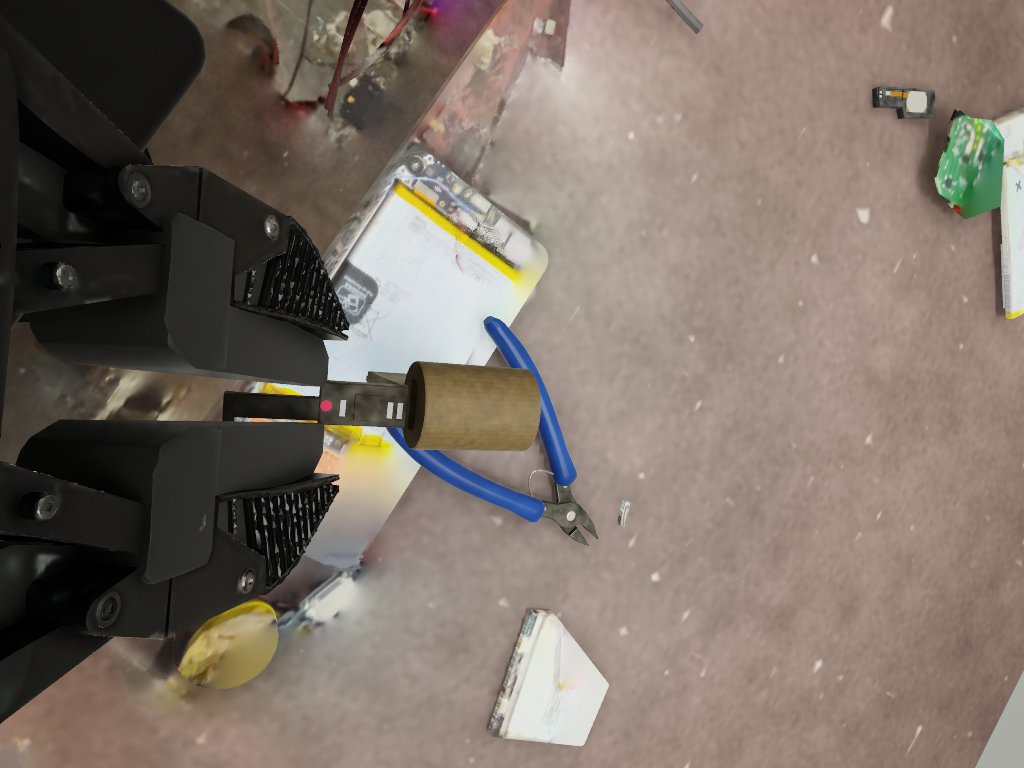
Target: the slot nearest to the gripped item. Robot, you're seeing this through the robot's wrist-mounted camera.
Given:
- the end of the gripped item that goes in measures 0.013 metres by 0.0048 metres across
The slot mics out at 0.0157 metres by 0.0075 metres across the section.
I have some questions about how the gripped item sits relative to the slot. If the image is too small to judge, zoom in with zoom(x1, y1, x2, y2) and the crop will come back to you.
zoom(290, 330, 480, 520)
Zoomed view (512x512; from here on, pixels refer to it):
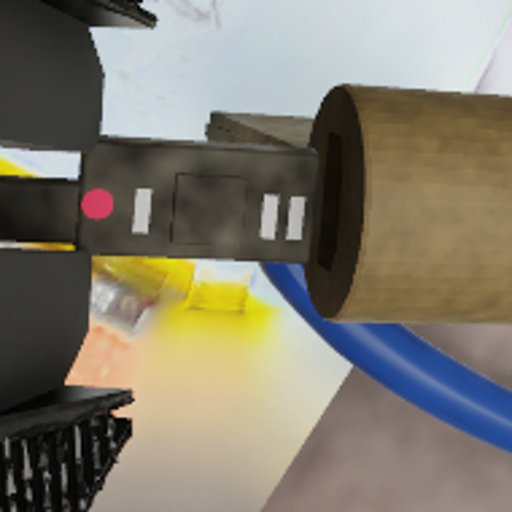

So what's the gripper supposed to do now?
Tilt the gripped item's rear end 4 degrees toward the viewer, pivoting on its leading end. Turn it 6 degrees anticlockwise, as seen from its rear end. Then slide it straight in.

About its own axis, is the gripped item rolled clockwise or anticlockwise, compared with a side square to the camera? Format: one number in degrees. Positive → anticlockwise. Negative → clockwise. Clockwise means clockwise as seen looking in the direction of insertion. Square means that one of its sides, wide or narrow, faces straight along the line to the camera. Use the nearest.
-14

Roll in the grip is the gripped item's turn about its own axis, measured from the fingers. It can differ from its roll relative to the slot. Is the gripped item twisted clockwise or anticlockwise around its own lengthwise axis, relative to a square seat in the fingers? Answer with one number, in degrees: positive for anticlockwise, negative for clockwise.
-14
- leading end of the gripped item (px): (312, 206)
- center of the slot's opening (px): (331, 202)
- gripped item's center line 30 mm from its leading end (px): (39, 192)
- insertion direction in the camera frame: [0.91, 0.06, 0.40]
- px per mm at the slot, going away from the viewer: 2.4
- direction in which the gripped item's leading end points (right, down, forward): [0.94, 0.06, 0.34]
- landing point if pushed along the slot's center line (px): (331, 206)
